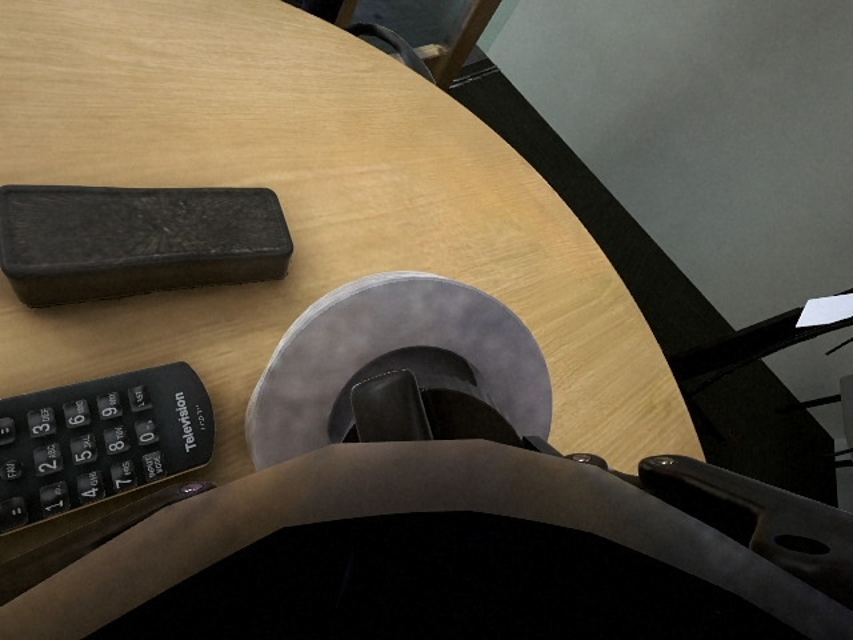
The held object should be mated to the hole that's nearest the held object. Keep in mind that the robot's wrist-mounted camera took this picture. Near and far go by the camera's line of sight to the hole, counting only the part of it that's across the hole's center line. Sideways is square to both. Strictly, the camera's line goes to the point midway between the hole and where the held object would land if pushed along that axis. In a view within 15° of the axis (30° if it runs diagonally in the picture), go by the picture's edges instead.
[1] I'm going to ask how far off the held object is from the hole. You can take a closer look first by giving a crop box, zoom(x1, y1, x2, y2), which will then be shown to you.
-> zoom(320, 310, 630, 620)
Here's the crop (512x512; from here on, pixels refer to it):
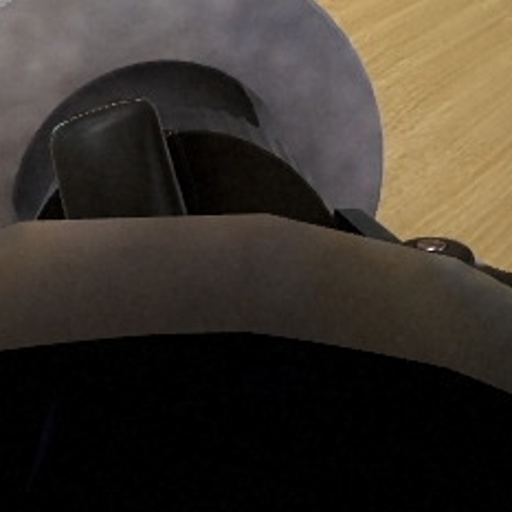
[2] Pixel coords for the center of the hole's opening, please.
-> [158, 199]
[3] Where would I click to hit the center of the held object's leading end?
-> [183, 250]
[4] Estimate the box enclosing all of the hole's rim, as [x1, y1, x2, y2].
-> [11, 60, 290, 328]
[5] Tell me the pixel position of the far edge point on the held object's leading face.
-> [242, 380]
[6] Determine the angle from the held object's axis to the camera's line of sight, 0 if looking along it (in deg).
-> 22.8 deg
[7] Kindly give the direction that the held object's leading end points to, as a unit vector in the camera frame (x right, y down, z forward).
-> [0.00, -0.07, 1.00]
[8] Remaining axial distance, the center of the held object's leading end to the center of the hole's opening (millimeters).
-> 9.7 mm
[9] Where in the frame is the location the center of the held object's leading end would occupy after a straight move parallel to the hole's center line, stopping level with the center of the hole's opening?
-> [173, 230]
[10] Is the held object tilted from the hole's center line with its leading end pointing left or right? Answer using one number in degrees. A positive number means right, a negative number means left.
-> 9.9
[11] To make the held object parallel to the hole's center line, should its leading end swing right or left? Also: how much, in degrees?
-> left, 9.9 deg
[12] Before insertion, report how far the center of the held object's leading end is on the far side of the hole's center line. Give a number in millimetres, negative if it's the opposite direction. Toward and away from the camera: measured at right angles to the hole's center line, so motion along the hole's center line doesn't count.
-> 9.5
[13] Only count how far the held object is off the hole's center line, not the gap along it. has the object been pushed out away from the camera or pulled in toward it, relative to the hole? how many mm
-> pushed out away from the camera, 9.5 mm
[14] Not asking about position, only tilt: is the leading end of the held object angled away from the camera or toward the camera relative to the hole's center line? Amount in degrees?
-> away, 13.1 deg
